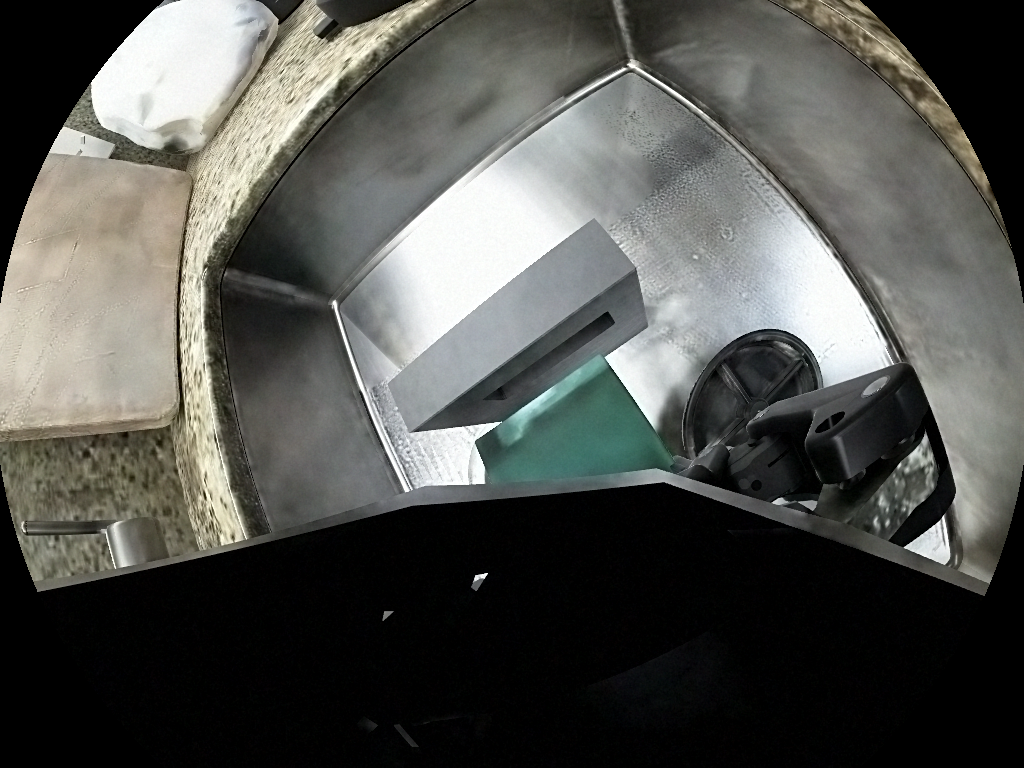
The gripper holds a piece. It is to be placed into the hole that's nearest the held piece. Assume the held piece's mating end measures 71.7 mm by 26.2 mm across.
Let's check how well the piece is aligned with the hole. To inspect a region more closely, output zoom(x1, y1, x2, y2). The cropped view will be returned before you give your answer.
zoom(400, 210, 680, 490)
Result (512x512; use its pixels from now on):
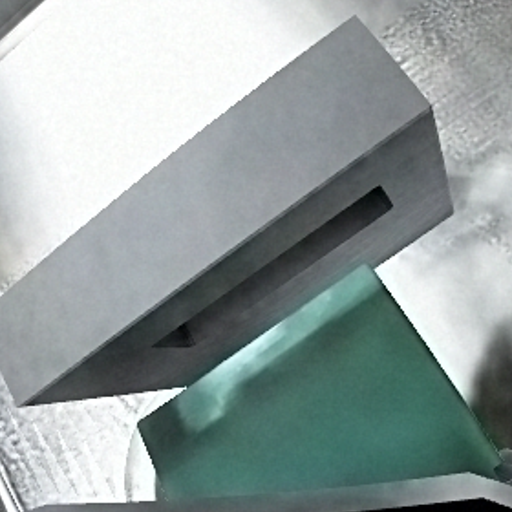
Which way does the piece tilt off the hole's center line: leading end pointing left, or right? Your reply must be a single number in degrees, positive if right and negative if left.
1
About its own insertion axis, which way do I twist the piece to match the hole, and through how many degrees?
Counterclockwise, through 3 degrees.
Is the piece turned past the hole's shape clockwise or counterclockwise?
clockwise
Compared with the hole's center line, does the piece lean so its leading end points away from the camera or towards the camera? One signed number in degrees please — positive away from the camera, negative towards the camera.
19
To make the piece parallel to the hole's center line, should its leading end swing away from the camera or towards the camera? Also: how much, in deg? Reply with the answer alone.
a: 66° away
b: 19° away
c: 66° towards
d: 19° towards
d
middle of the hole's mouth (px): x=275, y=275
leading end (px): x=265, y=359
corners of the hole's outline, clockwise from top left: x=148, y=347, x=380, y=184, x=394, y=207, x=191, y=347
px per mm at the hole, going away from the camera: 1.0
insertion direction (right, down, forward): [-0.49, -0.84, 0.25]
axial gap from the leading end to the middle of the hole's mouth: 17.9 mm
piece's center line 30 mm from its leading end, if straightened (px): x=324, y=459
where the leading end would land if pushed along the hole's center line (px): x=231, y=301
